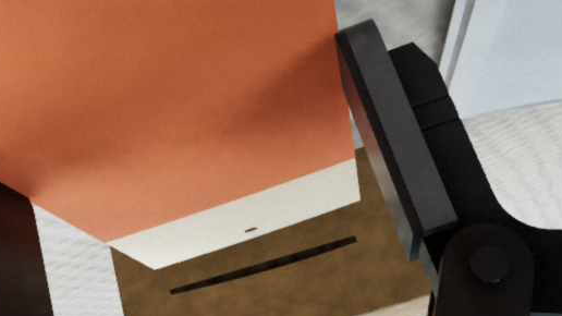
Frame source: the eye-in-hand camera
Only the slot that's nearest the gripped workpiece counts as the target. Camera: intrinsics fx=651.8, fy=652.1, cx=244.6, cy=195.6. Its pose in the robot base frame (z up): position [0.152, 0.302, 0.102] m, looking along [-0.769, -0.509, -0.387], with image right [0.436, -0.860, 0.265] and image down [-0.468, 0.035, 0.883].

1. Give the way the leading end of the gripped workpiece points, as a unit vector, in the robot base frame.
[-0.76, -0.64, -0.05]
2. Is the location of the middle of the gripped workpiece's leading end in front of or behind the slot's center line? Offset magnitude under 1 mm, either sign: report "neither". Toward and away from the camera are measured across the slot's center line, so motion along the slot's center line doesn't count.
neither
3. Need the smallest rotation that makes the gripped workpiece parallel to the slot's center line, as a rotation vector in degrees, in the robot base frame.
[-1, 2, -8]
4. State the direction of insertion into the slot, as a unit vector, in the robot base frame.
[-0.84, -0.54, 0.00]
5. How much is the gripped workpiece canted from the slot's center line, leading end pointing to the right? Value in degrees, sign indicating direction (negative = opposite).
7.4
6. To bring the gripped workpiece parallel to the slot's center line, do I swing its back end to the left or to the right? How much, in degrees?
Right, 7.4°
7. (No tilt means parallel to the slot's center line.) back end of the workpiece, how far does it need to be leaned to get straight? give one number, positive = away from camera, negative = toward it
+3.1°
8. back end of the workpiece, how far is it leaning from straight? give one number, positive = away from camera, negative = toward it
-3.1°
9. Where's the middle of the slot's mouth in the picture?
[263, 266]
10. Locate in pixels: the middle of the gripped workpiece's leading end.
[255, 235]
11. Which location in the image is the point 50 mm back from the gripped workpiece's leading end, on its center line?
[215, 186]
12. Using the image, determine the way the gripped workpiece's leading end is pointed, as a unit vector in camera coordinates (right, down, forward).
[0.21, 0.29, 0.93]
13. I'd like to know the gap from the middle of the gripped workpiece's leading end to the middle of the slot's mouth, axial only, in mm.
36.0 mm
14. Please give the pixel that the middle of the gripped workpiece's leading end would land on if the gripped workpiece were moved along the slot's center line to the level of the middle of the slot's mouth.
[263, 267]
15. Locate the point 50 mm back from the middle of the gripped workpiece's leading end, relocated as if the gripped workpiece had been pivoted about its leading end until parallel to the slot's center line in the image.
[239, 168]
